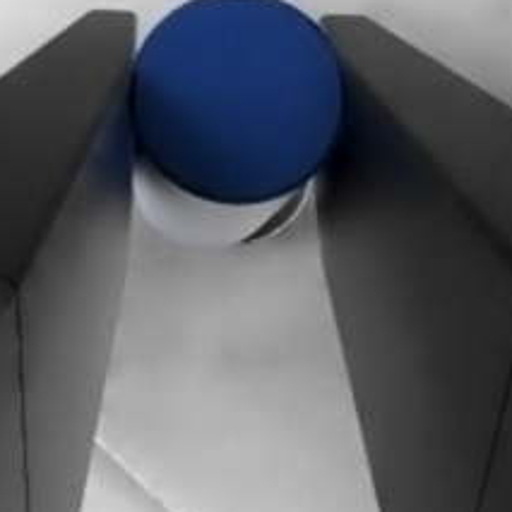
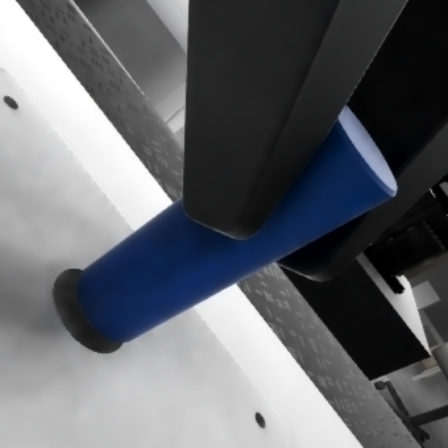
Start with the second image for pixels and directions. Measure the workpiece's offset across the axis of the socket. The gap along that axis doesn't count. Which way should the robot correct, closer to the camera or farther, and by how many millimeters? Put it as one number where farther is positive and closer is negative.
-3 mm
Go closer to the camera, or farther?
Closer.
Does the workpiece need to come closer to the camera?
Yes.
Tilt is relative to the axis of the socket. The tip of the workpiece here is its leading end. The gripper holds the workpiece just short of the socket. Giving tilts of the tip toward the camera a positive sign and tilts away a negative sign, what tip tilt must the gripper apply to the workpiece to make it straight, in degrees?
+5°
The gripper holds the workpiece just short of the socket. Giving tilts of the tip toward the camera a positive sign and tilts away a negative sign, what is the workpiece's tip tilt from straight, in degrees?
-5°
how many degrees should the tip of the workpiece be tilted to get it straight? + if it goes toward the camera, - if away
+5°
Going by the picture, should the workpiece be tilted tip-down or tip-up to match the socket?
tip-down
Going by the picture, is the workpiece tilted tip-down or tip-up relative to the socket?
tip-up
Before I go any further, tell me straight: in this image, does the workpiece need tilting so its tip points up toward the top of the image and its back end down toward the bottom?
No
